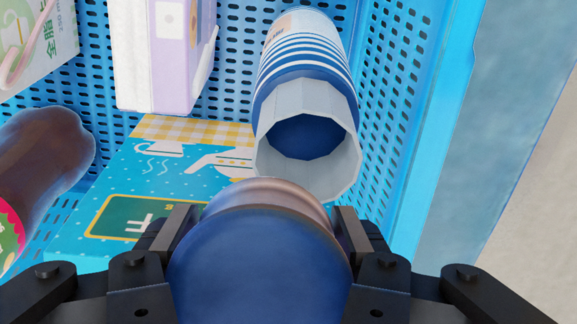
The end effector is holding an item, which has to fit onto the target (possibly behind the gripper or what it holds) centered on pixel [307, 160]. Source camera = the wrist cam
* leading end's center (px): (265, 243)
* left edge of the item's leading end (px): (195, 241)
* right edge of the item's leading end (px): (334, 245)
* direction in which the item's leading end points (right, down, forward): [-0.01, -0.21, 0.98]
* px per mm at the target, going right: 2.7
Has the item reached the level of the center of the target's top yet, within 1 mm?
no
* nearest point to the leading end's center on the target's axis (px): (308, 198)
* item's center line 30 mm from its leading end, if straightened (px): (258, 312)
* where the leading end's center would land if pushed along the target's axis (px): (269, 202)
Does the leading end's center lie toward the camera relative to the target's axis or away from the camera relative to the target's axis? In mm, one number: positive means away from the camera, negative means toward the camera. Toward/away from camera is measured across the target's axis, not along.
+18.7
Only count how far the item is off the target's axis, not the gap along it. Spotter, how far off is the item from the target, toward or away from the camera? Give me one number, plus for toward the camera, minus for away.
-18.7 mm
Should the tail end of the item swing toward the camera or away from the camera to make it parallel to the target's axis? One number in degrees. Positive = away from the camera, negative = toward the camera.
+17
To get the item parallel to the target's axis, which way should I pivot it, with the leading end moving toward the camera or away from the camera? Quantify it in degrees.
toward, 17°
